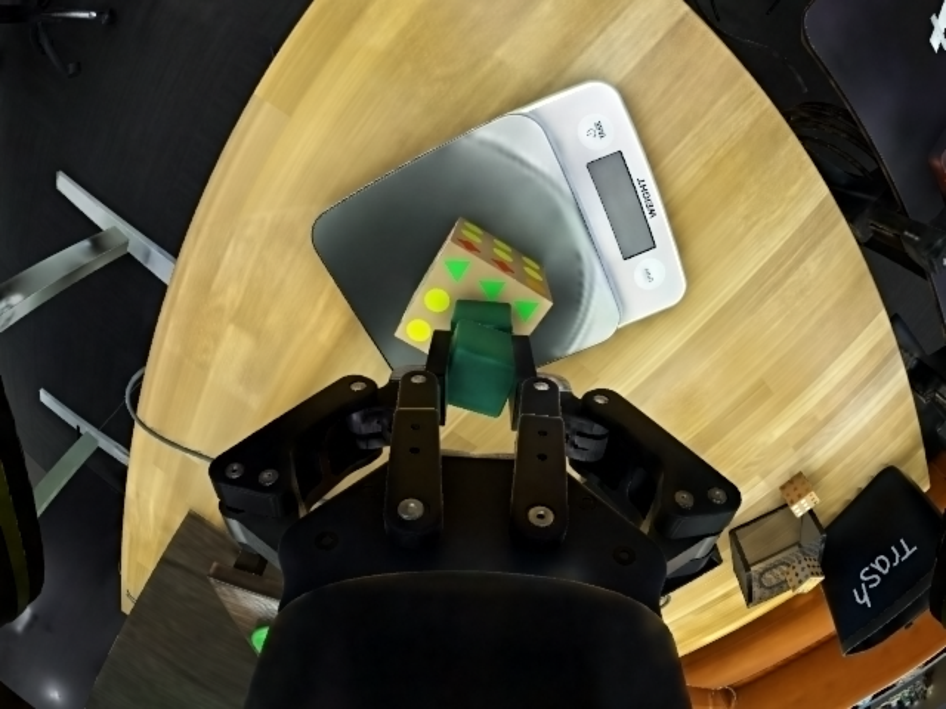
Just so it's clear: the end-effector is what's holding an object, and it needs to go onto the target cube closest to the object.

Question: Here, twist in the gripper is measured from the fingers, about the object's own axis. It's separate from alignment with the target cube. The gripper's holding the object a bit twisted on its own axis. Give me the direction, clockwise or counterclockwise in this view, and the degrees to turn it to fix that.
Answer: Counterclockwise, 16°
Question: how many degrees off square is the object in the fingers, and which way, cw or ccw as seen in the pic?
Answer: 16° cw
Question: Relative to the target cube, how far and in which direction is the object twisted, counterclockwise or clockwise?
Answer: It's twisted 16° clockwise.
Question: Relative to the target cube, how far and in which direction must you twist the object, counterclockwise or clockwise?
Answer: Twist it 16° counterclockwise.
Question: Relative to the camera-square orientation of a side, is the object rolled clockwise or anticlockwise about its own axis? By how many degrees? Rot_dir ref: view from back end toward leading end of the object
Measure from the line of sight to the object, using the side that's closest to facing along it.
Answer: 18° clockwise
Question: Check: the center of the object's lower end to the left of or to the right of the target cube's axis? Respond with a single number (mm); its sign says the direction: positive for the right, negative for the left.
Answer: -0.1
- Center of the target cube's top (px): (479,351)
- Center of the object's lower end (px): (479,351)
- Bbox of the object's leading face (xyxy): [441, 316, 518, 384]
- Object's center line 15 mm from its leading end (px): (478,370)
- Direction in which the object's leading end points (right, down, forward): [0.02, -0.50, 0.87]
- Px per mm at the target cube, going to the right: 2.4
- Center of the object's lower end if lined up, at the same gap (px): (479,351)
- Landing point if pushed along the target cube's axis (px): (479,351)
